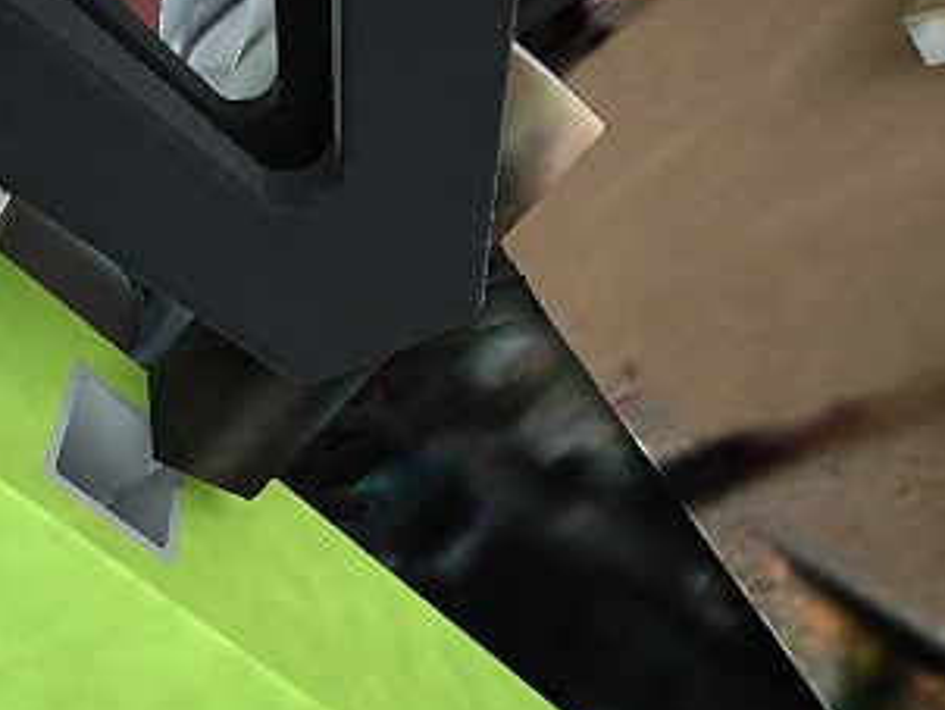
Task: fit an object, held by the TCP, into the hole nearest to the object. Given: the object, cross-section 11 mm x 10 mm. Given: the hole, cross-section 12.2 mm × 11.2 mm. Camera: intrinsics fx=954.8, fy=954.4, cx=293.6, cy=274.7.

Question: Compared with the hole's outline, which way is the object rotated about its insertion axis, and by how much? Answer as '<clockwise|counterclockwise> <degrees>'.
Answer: counterclockwise 9

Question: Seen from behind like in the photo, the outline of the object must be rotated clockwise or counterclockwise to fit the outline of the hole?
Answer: clockwise
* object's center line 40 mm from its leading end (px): [528, 63]

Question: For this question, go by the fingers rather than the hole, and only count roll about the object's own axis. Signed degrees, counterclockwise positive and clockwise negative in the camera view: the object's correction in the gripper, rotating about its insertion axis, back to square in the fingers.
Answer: -8°

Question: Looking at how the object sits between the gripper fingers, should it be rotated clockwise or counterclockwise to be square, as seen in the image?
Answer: Clockwise

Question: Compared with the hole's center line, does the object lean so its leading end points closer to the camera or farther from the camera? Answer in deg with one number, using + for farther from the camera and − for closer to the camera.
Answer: +3

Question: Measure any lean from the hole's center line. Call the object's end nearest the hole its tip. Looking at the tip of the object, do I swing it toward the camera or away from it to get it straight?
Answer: Toward
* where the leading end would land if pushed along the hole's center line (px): [167, 459]
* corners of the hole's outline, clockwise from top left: [82, 372], [178, 449], [165, 552], [53, 470]
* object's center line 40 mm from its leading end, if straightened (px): [595, 132]

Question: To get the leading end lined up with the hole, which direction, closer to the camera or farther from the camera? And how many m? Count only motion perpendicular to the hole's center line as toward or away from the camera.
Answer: closer, 0.0054 m
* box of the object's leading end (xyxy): [143, 372, 252, 505]
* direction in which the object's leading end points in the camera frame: [-0.61, 0.71, 0.35]
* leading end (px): [196, 437]

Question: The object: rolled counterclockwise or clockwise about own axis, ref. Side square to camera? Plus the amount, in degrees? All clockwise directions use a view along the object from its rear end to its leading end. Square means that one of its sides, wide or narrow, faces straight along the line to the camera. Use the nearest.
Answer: counterclockwise, 31°

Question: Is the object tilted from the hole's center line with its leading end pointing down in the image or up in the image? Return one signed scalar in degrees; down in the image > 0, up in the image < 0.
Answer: +10
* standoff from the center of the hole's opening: 0.0035 m
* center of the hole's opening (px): [122, 458]
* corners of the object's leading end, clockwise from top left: [143, 372], [236, 415], [252, 505], [149, 463]
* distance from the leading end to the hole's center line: 0.0059 m
